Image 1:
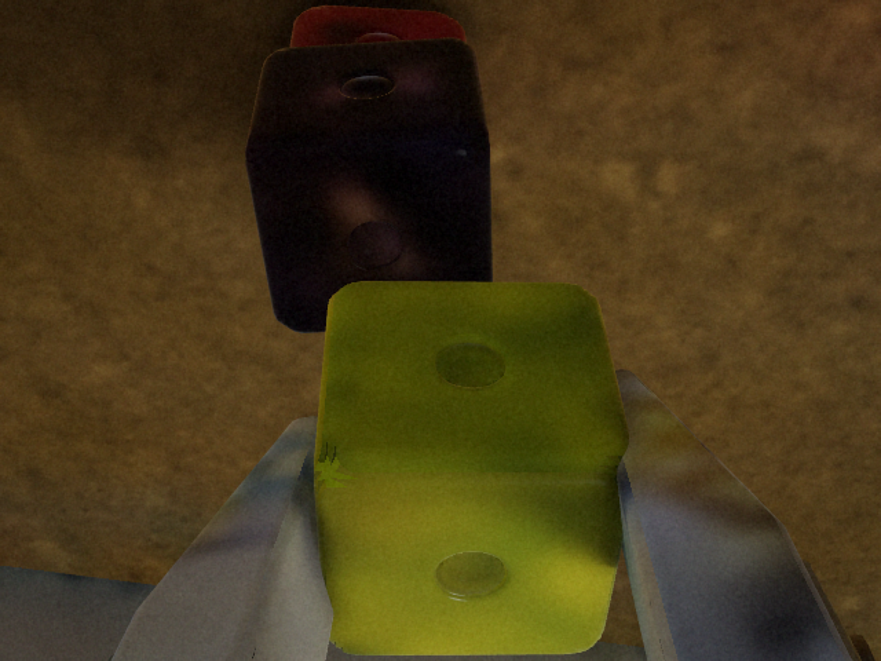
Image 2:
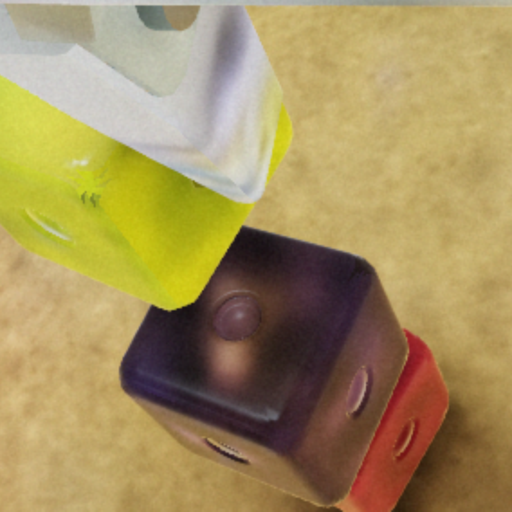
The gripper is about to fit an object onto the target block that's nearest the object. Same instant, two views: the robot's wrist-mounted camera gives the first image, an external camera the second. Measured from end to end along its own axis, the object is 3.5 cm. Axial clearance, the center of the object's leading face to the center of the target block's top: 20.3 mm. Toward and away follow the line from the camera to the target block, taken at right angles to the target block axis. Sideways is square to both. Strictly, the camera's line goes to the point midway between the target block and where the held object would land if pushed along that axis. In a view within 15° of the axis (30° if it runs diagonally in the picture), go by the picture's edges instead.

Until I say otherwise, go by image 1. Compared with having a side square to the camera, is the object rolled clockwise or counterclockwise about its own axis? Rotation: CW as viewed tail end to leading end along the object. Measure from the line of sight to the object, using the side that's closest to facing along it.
Clockwise

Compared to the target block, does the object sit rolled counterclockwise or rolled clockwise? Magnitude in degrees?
Clockwise, 4 degrees

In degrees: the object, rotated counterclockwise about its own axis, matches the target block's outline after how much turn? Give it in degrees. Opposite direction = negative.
4

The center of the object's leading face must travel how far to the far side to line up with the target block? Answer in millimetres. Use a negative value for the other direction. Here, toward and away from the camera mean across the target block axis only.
-8.2

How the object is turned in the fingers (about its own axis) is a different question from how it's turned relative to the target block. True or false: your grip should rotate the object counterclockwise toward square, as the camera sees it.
True

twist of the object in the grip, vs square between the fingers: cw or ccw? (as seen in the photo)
cw
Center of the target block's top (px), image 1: (375, 246)
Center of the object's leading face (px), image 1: (458, 373)
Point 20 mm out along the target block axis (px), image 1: (374, 329)
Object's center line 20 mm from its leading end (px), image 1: (465, 478)
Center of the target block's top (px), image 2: (236, 317)
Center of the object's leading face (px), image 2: (158, 195)
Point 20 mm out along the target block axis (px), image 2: (193, 258)
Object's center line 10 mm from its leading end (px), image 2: (133, 159)
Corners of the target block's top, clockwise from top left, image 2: (196, 210), (370, 255), (283, 443), (108, 376)
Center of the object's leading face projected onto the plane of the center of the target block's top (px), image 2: (203, 257)
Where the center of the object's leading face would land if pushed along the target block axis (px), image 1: (452, 286)
